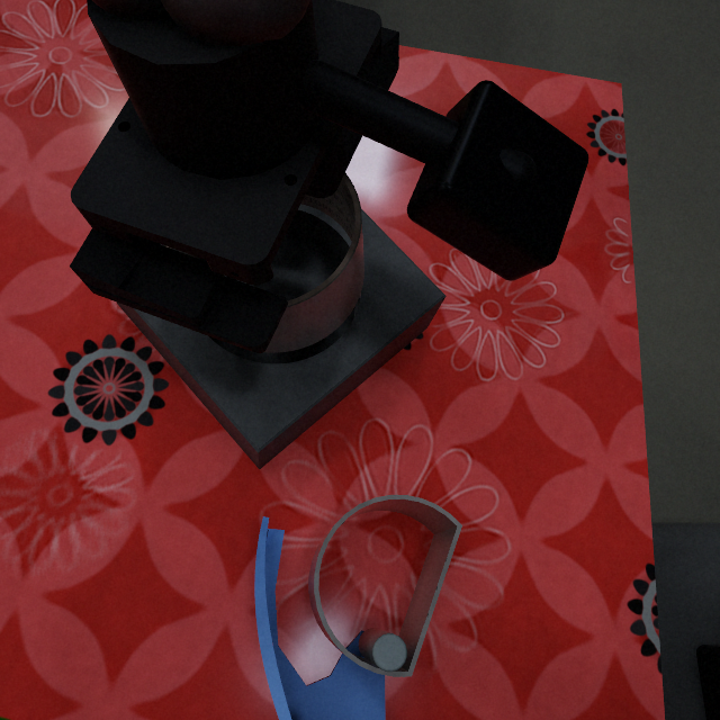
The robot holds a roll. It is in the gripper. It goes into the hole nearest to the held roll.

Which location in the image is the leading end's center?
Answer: (277,271)
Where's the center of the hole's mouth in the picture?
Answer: (275,281)
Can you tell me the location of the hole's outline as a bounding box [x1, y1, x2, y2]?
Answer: [186, 206, 361, 363]
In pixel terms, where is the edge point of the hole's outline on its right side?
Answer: (361,284)
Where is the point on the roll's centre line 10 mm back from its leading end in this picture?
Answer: (274,261)
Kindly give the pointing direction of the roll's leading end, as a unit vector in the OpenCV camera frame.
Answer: [0.03, 0.34, 0.94]
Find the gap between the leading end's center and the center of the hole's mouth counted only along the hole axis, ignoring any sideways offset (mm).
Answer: 8.8 mm
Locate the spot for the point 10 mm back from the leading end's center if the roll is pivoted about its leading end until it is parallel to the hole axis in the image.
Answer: (277,262)
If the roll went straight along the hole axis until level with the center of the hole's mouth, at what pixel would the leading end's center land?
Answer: (277,279)
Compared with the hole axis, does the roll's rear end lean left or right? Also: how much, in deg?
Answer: Left, 9 degrees
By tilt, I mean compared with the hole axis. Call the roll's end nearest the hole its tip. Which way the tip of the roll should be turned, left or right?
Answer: It should be turned to the left.
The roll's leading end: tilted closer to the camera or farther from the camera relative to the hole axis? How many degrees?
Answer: Closer, 1 degree
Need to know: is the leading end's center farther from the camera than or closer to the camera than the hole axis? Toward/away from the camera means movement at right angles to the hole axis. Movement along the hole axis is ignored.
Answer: Farther
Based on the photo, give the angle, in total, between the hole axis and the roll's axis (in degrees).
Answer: 9 degrees
